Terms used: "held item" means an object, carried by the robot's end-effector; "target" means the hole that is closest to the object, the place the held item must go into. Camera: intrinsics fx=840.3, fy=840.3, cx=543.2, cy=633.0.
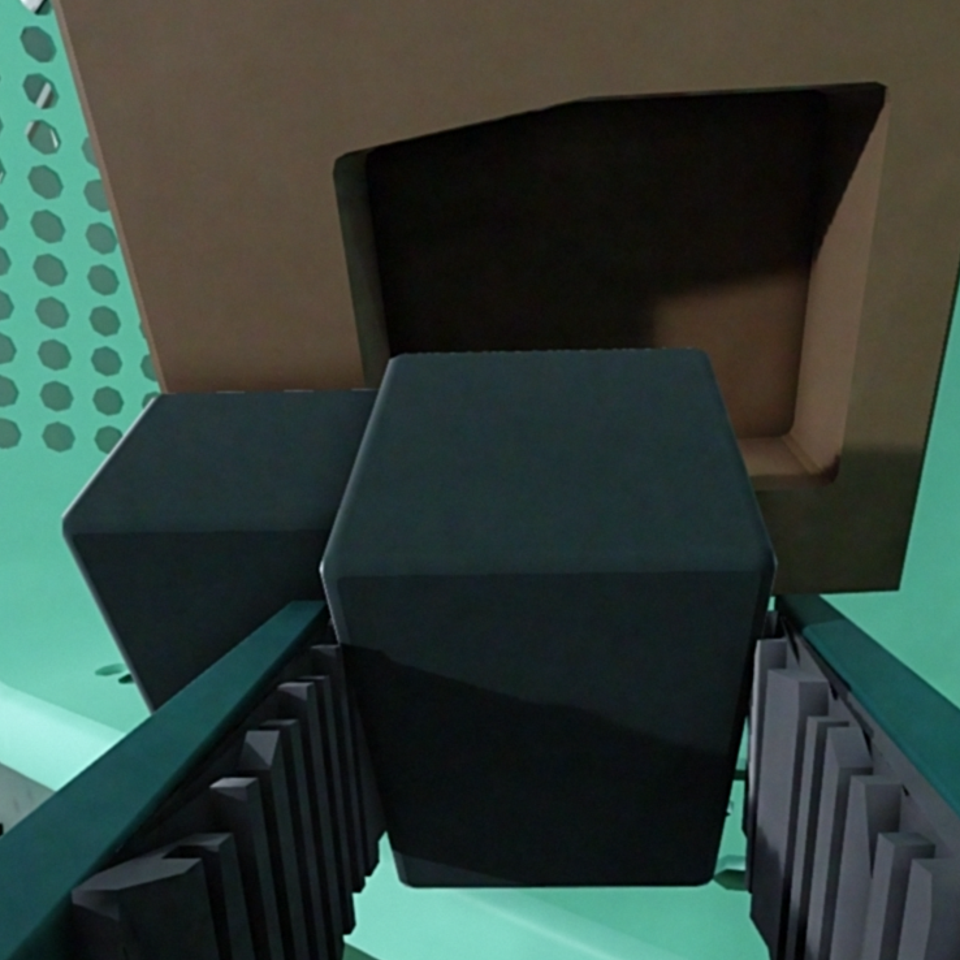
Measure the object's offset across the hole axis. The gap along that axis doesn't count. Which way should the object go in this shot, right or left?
It should go right.
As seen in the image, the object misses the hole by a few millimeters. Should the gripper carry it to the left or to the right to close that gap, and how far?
To the right, 21.0 mm
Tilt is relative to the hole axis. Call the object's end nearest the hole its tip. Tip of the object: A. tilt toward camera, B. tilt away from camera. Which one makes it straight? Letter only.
B
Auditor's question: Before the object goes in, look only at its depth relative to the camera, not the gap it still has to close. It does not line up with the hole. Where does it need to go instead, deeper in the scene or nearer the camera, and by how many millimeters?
Nearer the camera, 21.9 mm
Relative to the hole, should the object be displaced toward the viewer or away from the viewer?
Toward the viewer
